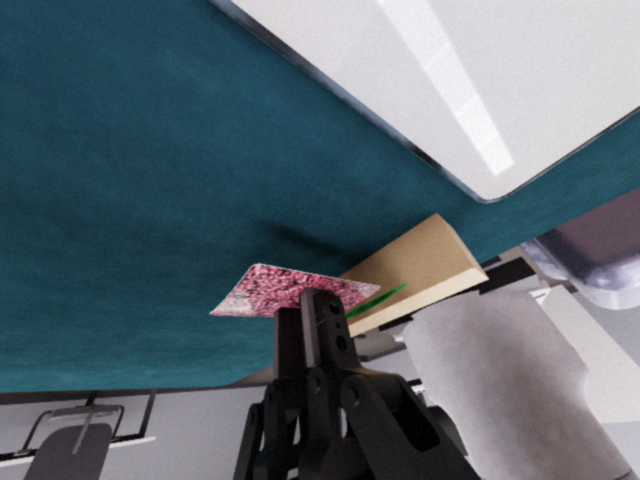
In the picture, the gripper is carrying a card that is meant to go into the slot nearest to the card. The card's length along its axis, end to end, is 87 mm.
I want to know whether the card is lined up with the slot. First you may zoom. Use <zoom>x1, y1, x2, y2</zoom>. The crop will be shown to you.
<zoom>190, 180, 430, 420</zoom>
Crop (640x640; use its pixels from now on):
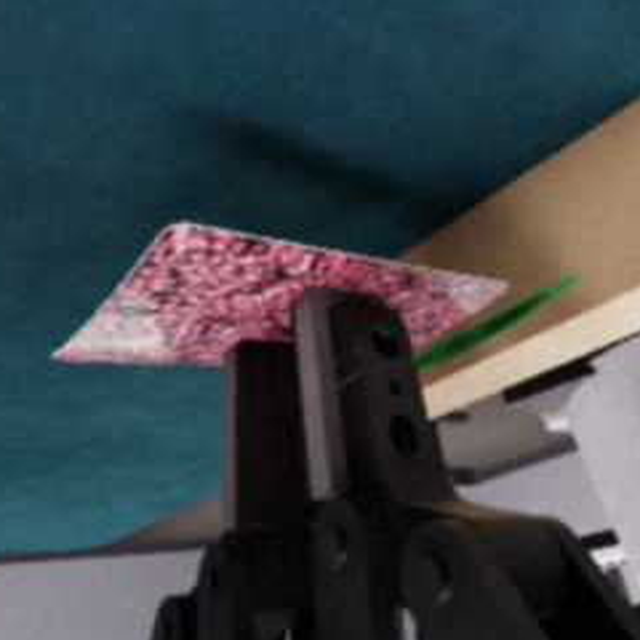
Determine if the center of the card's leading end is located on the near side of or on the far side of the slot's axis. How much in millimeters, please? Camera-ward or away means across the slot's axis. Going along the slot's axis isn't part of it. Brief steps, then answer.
Leading end at [432, 334], slot at [465, 340]
Gap along the axis ≈ 7.7 mm
Pushed straight in, it lands at [451, 338]
Its miss has a component of 14.6 px to the far side
Scale that way ≈ 2.92 px/mm
Offset = 14.6 / 2.92 = 5.0 mm
=> Far side, 5.0 mm
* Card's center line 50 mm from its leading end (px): [276, 321]
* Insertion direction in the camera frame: [0.75, 0.33, 0.57]
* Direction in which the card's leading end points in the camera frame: [0.76, 0.24, 0.60]
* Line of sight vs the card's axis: 42°
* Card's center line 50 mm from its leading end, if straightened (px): [281, 298]
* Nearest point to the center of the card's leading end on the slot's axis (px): [447, 336]
